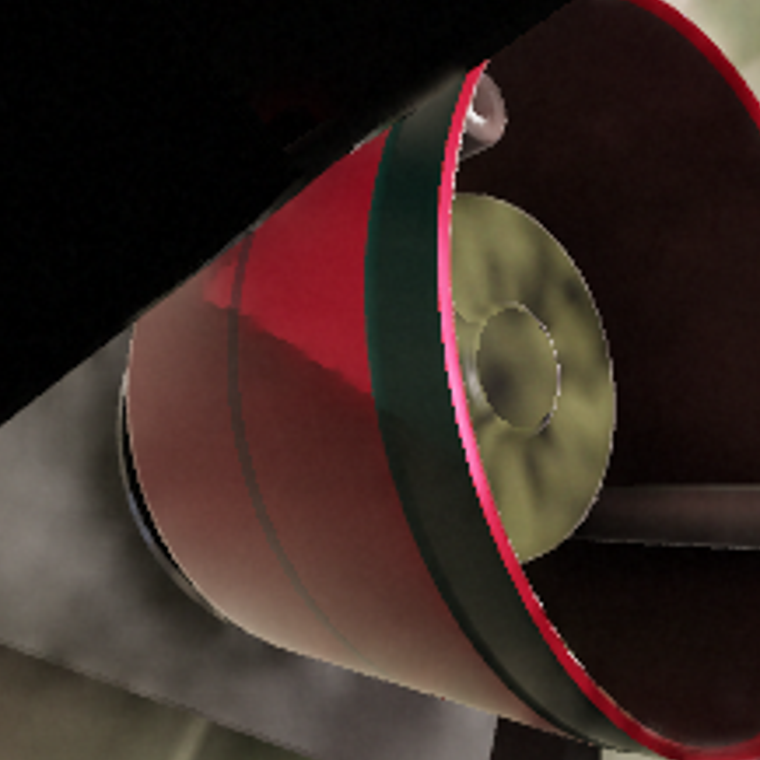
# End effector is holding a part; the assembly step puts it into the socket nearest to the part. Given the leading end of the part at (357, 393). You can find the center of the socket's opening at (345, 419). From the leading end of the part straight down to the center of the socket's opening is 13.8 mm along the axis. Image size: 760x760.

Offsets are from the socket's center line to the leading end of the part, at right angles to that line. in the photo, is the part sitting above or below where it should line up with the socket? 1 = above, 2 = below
1

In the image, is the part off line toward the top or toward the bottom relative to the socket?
Toward the top

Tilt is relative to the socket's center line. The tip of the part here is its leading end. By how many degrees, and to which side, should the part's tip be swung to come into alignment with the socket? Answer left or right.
23 degrees, right

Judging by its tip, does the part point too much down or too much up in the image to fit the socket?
down

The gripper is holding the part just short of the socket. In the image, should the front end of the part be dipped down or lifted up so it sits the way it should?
up

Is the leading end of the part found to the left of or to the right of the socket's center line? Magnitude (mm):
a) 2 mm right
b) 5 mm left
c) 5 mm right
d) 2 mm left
d

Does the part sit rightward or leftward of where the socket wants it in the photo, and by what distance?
Leftward, 2 mm

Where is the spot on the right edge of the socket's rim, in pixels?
(540, 418)

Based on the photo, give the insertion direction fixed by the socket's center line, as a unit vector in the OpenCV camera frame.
[-0.26, 0.14, 0.95]

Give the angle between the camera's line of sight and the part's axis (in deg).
38

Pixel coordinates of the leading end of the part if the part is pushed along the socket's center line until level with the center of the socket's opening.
(335, 396)

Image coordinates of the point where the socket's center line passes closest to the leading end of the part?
(368, 420)

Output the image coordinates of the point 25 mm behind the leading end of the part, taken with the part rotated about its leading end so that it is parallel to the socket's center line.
(415, 387)

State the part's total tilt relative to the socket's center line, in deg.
24
